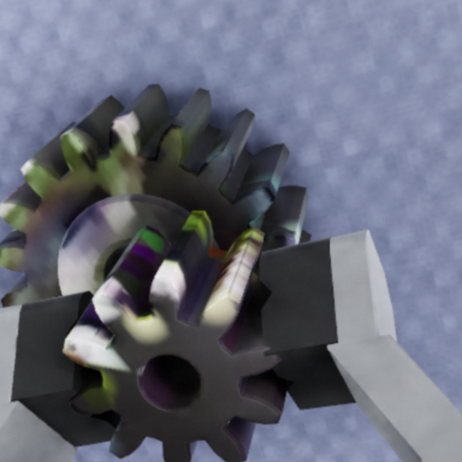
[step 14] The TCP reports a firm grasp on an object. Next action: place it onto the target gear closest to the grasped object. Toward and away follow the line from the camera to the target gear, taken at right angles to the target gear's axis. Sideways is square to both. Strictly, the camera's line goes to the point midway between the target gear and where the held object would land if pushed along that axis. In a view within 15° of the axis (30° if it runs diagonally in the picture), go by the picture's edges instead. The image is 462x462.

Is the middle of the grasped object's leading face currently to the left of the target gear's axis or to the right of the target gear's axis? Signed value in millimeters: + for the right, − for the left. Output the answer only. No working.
10.7
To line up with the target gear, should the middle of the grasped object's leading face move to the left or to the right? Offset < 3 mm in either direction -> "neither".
left
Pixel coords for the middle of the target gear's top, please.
x=138, y=281
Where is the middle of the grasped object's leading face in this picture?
x=204, y=302
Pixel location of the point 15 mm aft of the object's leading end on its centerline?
x=185, y=347
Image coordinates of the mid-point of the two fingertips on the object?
x=188, y=284
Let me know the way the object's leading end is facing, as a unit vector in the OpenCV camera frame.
[0.21, -0.42, 0.88]
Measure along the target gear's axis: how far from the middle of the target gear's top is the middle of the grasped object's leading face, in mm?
2.5 mm
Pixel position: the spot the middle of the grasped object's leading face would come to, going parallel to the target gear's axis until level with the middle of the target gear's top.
x=207, y=295
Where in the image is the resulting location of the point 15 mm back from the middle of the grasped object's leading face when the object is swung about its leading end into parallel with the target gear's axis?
x=186, y=348
